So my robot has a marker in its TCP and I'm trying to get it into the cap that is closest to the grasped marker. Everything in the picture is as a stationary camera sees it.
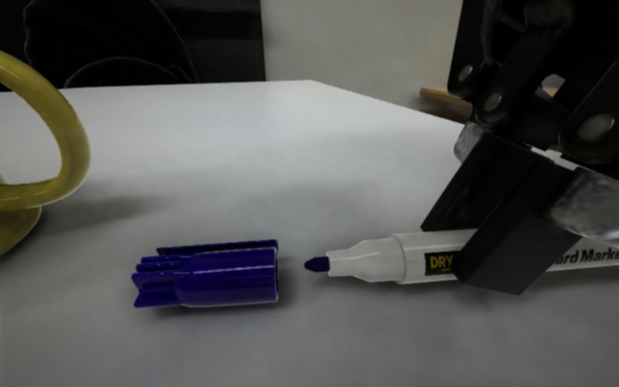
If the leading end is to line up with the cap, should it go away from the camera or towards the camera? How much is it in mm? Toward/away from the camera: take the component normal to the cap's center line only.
Can't tell exactly from this view: probably between 13.0 mm towards and 12.0 mm away. I'd look again from closer, or from another side.
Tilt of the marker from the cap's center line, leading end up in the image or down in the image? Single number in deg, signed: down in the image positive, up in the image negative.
0.4
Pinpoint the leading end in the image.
[303, 265]
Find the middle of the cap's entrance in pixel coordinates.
[276, 273]
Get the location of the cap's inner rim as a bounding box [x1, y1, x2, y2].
[275, 251, 277, 297]
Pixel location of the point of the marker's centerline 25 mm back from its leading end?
[384, 259]
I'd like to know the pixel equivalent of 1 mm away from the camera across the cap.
0.2
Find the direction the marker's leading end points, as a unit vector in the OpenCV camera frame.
[-1.00, 0.05, -0.08]
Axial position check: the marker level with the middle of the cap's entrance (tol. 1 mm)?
no
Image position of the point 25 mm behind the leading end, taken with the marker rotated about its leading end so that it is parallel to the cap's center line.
[383, 260]
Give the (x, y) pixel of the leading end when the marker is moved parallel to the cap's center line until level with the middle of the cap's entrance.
[276, 267]
